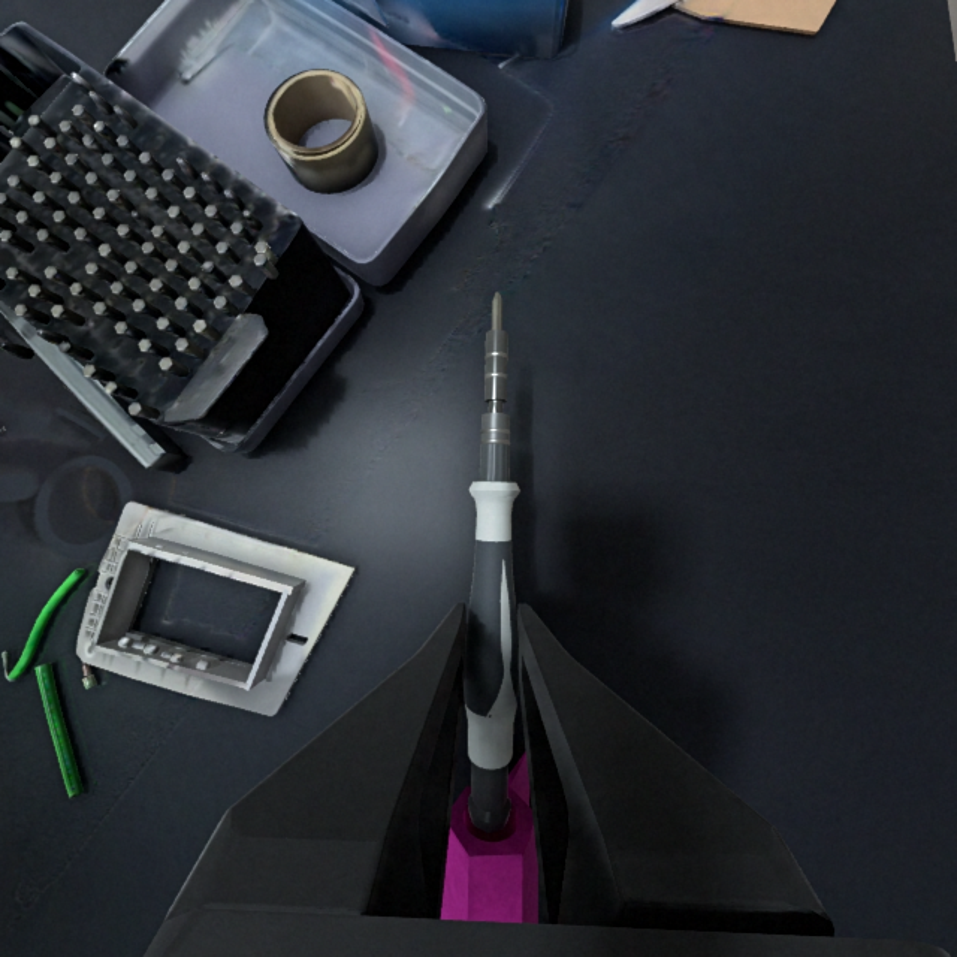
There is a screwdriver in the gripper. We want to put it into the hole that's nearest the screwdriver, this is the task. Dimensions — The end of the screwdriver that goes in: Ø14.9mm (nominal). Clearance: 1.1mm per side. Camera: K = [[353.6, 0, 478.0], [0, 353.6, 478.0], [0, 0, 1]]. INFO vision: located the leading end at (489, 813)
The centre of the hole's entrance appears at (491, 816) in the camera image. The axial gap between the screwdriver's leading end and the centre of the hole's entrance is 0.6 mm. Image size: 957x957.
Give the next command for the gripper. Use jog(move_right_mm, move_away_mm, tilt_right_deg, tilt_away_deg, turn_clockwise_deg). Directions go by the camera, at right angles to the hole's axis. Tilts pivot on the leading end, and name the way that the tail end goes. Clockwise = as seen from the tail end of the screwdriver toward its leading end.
jog(0.6, -0.2, 0, 4, 0)
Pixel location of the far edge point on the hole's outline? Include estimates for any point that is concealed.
(491, 794)
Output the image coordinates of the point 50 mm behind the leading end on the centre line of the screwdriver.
(491, 648)
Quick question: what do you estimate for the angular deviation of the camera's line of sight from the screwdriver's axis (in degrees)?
48°
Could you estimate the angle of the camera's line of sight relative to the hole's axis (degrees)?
52°
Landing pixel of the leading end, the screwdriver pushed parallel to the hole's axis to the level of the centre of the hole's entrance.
(489, 815)
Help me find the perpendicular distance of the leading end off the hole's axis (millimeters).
1 mm
